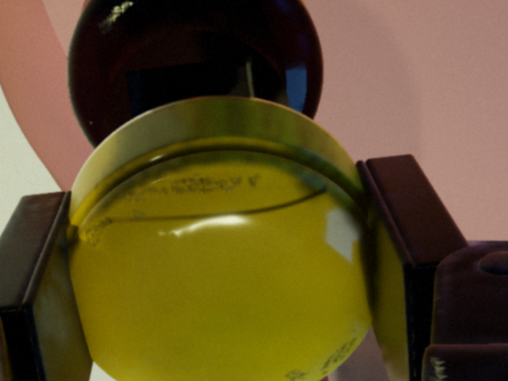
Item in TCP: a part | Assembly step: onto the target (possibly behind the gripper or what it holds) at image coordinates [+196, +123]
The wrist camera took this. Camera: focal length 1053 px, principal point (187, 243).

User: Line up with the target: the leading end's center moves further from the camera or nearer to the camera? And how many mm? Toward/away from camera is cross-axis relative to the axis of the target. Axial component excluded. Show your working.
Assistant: Leading end at (217, 229), target at (196, 123)
Gap along the axis ≈ 41.2 mm
Pushed straight on, it lands at (209, 125)
Its miss has a component of 2.2 px further from the camera
Scale that way ≈ 5.66 px/mm
Offset = 2.2 / 5.66 = 0.4 mm
Final answer: nearer, 0.4 mm
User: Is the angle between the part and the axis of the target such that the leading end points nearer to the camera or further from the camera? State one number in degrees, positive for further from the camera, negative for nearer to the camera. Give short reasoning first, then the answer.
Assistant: If it were straight, the part would be seen about 25° from end-on
It's seen about 36° from end-on
Its rear end leans 36 - 25 = 11° further from the camera, so its leading end points nearer to the camera
Final answer: -11
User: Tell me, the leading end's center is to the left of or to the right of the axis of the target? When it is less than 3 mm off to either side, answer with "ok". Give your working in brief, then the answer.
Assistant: Leading end at (217, 229), target at (196, 123)
Gap along the axis ≈ 41.2 mm
Pushed straight on, it lands at (209, 125)
Its miss has a component of 13.1 px to the right
Scale that way ≈ 5.96 px/mm
Offset = 13.1 / 5.96 = 2.2 mm
Final answer: ok
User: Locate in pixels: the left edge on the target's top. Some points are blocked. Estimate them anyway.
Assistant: (101, 129)
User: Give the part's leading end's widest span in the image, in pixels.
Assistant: 303 px
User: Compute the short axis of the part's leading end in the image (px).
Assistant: 246 px
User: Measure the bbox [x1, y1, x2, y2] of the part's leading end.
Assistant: [65, 94, 367, 342]
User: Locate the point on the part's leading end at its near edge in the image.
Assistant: (211, 95)
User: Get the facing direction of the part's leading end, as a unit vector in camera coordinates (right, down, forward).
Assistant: [-0.04, -0.59, 0.80]
